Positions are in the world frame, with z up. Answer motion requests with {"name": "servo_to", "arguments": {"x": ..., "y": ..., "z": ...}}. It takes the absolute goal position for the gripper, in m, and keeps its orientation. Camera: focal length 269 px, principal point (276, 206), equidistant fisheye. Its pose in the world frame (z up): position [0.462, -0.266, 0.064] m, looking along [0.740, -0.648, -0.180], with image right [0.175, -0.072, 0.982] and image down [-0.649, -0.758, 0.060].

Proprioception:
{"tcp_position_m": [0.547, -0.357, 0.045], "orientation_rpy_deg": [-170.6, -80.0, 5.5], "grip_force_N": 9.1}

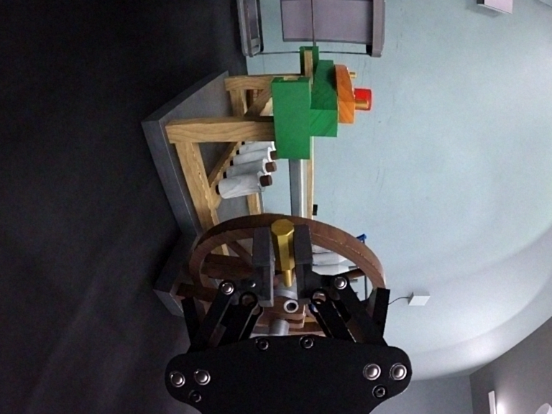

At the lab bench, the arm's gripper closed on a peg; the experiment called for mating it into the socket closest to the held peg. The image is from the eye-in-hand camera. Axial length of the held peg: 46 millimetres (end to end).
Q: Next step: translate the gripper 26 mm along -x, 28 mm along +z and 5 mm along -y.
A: {"name": "servo_to", "arguments": {"x": 0.521, "y": -0.362, "z": 0.073}}
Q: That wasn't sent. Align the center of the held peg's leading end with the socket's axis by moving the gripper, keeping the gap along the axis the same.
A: {"name": "servo_to", "arguments": {"x": 0.545, "y": -0.357, "z": 0.046}}
